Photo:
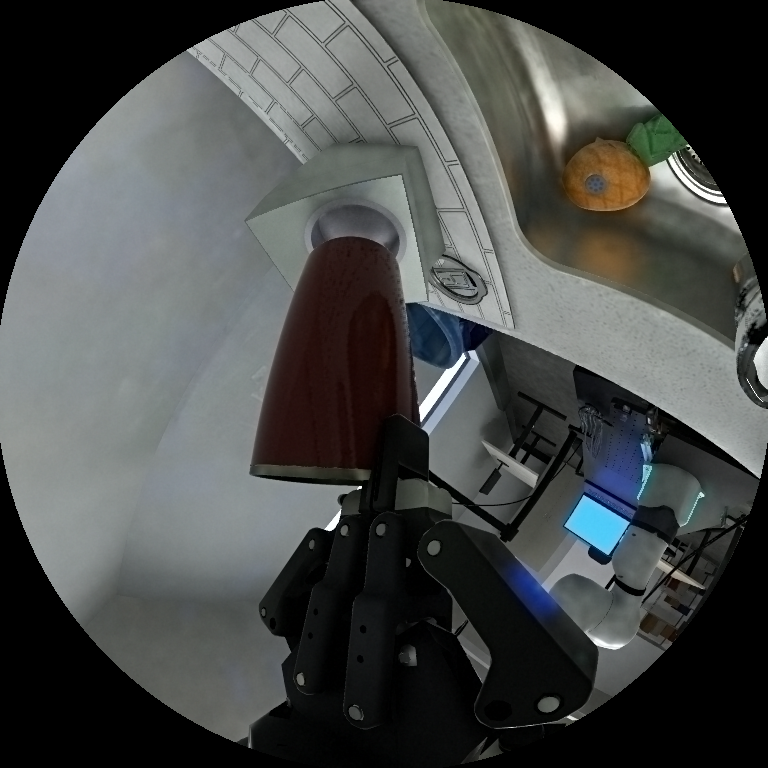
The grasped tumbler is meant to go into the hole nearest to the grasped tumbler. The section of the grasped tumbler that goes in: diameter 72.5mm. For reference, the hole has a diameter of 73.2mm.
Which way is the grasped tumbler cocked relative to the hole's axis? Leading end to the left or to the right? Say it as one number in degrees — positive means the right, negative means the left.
-5
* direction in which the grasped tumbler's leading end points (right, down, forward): [0.00, -0.92, 0.40]
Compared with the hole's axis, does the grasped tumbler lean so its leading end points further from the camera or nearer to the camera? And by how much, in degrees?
0°
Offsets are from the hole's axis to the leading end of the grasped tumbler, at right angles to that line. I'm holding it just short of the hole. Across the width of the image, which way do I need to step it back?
To the left.
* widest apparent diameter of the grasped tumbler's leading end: 94 px
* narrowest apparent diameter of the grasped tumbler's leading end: 68 px
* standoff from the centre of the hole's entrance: 36.7 mm
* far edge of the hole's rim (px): (346, 273)
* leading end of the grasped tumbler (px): (351, 272)
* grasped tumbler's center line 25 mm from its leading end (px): (349, 297)
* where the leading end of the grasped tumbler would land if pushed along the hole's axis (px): (359, 244)
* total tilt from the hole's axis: 5°
